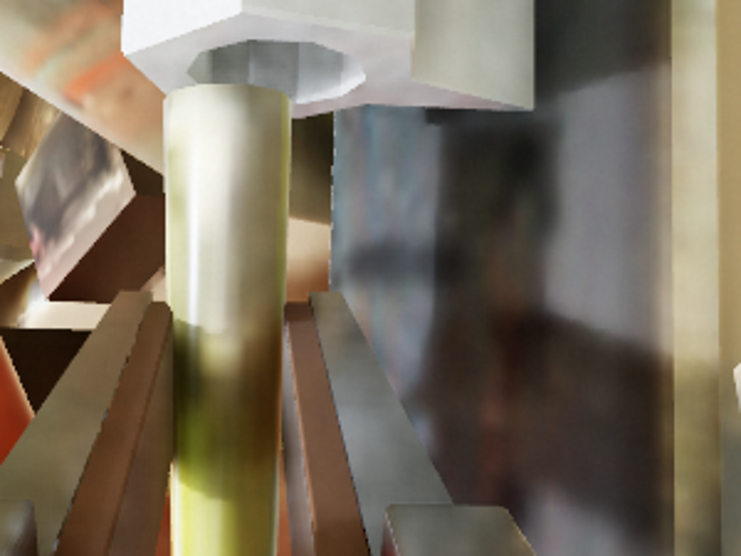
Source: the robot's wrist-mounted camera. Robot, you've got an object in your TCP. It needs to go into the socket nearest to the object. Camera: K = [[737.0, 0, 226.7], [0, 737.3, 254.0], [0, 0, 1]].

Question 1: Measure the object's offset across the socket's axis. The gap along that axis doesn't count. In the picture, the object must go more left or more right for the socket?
More right

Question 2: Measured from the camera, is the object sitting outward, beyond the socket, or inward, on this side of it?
Outward

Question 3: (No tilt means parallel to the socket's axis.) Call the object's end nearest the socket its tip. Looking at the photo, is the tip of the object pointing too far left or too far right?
It's pointing too far left.

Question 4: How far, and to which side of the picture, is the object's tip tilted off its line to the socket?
2° to the left

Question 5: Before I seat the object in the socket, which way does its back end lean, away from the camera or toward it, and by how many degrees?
Away from the camera, by 4 degrees.

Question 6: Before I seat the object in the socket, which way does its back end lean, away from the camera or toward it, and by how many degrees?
Away from the camera, by 4 degrees.
